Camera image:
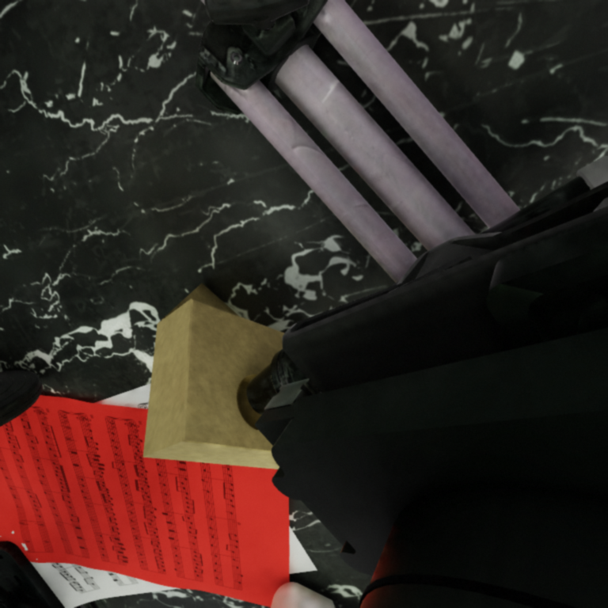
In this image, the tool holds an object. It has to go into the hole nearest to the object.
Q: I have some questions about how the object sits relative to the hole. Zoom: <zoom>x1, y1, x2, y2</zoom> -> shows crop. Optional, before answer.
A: <zoom>200, 340, 310, 450</zoom>
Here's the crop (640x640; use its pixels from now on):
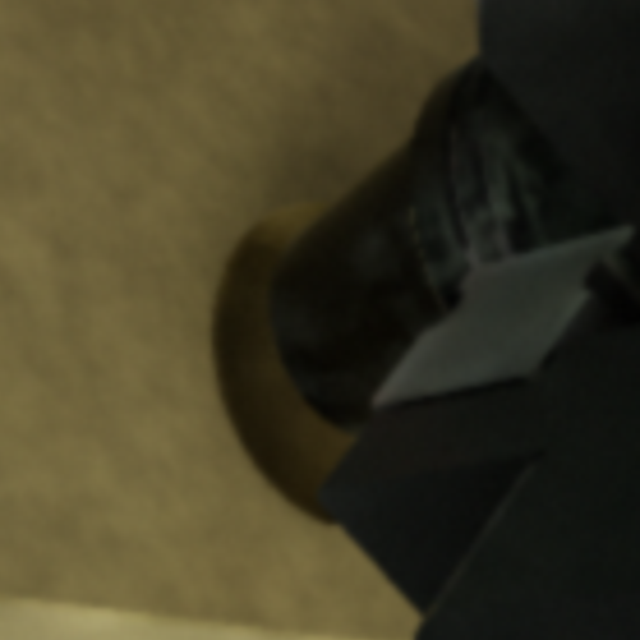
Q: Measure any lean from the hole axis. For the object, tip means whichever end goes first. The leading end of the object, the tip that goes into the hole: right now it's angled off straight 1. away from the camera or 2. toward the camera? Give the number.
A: 2
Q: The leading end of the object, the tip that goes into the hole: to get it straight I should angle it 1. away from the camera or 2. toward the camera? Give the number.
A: 1
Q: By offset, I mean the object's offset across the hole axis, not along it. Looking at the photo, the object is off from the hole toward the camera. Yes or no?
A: Yes
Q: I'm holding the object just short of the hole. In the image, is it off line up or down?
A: up
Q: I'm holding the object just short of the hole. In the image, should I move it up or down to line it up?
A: down
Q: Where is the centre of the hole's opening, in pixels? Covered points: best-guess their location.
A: (345, 362)
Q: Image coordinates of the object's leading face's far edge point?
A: (407, 308)
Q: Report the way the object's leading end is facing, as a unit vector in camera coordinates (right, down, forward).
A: [-0.73, 0.44, 0.52]
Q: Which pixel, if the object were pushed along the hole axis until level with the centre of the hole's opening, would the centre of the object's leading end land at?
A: (327, 341)
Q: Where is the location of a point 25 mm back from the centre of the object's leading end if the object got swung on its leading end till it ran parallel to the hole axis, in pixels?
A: (554, 244)
